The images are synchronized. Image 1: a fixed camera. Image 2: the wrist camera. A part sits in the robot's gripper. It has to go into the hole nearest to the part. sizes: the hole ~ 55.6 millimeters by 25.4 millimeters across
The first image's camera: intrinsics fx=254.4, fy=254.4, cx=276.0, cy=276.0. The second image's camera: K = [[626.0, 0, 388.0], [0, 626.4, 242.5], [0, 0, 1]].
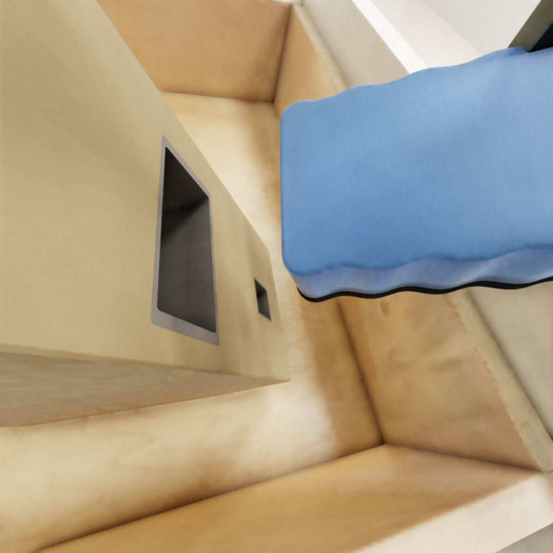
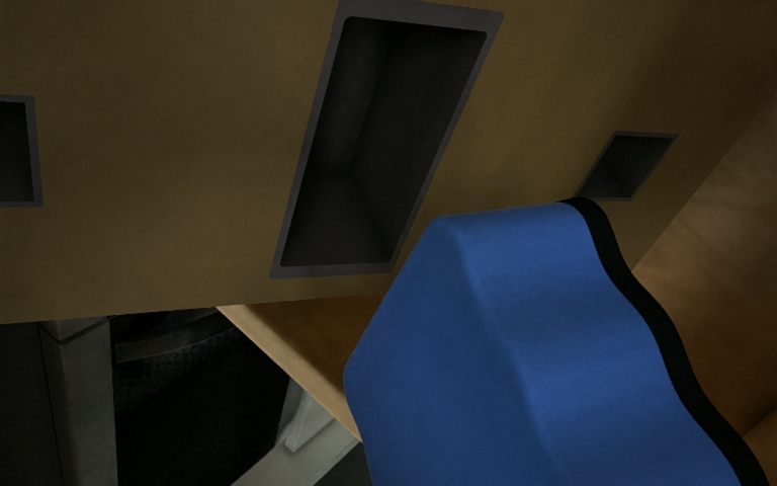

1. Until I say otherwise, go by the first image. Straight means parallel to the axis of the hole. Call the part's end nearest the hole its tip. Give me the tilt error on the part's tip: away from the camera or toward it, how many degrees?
Away from the camera, 5°

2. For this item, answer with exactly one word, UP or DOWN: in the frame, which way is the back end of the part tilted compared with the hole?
DOWN

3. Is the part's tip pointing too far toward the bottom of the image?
No
